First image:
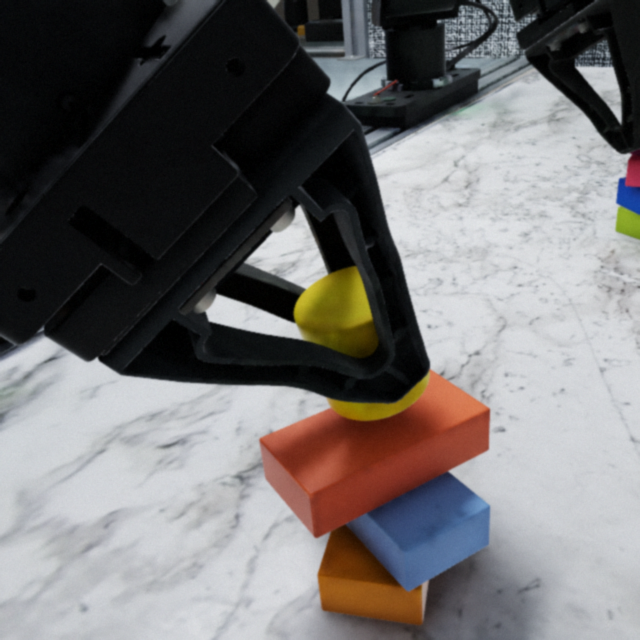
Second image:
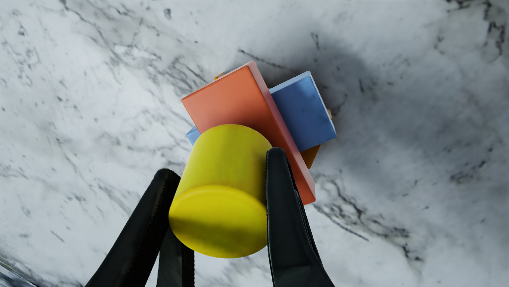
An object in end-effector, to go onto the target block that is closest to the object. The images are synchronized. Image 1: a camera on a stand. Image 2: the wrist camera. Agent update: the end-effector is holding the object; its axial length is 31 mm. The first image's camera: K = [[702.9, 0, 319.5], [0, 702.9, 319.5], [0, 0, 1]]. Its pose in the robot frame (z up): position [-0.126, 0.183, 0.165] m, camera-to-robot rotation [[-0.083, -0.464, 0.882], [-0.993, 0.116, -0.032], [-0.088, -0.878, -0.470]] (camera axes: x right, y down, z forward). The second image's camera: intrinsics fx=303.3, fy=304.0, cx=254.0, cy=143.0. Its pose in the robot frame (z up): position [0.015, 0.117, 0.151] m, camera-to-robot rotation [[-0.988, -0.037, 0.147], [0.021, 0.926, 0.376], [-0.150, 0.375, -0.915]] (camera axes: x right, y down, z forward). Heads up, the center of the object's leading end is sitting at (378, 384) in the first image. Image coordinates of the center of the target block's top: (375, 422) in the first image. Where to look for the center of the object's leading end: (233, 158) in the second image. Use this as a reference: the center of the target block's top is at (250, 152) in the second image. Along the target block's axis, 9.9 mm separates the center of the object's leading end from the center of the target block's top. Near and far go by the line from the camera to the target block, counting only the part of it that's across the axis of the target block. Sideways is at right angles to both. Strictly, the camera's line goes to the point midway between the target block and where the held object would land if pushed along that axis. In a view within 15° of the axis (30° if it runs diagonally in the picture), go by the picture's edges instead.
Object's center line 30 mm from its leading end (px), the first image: (348, 298)
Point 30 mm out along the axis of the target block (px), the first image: (369, 330)
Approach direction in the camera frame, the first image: [0.09, 0.88, 0.47]
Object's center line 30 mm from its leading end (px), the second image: (222, 225)
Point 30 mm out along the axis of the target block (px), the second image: (234, 193)
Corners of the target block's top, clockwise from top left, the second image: (179, 99), (247, 64), (316, 202), (252, 224)
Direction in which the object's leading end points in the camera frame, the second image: [0.05, -0.57, 0.82]
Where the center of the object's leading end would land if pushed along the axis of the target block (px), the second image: (239, 147)
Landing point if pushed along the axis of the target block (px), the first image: (379, 413)
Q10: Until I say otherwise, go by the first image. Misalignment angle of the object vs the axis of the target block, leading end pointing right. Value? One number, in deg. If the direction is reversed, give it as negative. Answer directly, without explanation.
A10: 12
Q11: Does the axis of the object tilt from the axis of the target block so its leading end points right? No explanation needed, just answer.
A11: Yes
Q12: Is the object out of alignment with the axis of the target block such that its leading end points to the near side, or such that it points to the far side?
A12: Far side
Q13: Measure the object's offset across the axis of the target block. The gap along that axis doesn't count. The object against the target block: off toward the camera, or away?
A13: away
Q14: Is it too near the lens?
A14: No
